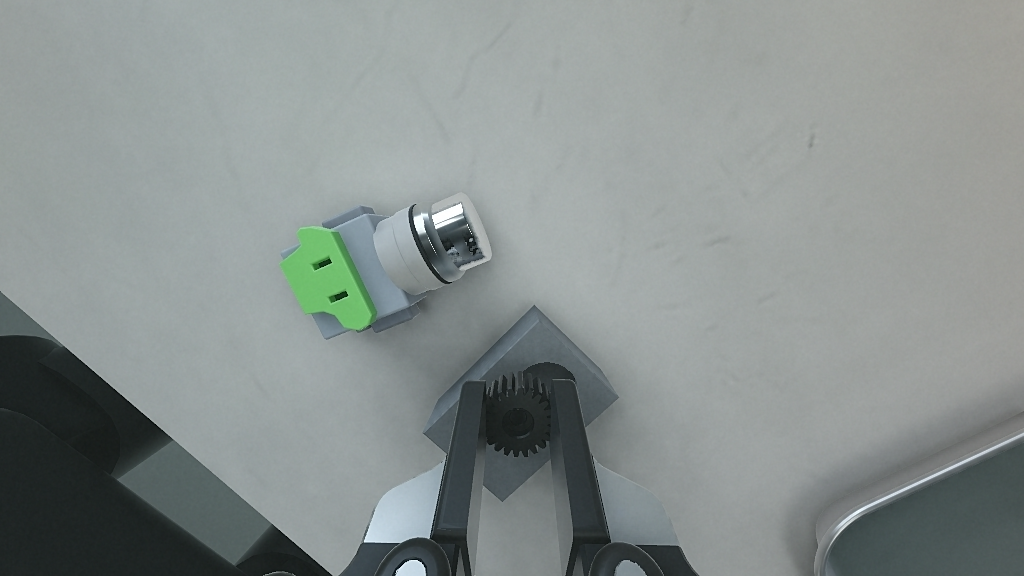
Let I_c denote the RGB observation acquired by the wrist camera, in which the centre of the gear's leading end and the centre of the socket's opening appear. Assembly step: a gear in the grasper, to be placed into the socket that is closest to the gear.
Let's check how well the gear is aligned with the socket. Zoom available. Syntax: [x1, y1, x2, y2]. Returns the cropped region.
[420, 290, 630, 500]
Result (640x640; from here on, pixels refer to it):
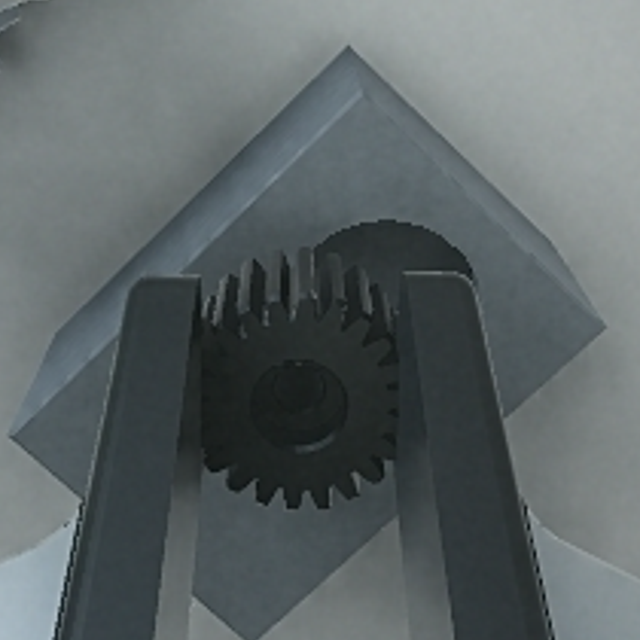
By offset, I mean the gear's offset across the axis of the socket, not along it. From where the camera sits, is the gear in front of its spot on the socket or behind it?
in front
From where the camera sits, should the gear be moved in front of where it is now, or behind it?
behind
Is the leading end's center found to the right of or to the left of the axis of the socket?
Left
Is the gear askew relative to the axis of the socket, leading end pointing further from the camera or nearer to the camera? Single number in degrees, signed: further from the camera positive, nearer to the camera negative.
+2
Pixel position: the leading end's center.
(298, 344)
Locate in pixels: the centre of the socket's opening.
(384, 314)
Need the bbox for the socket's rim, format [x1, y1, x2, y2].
[285, 220, 483, 404]
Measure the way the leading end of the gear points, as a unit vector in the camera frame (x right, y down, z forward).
[0.02, -0.11, 0.99]
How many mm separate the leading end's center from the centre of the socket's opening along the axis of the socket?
12 mm
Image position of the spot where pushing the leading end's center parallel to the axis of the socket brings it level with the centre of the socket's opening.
(297, 291)
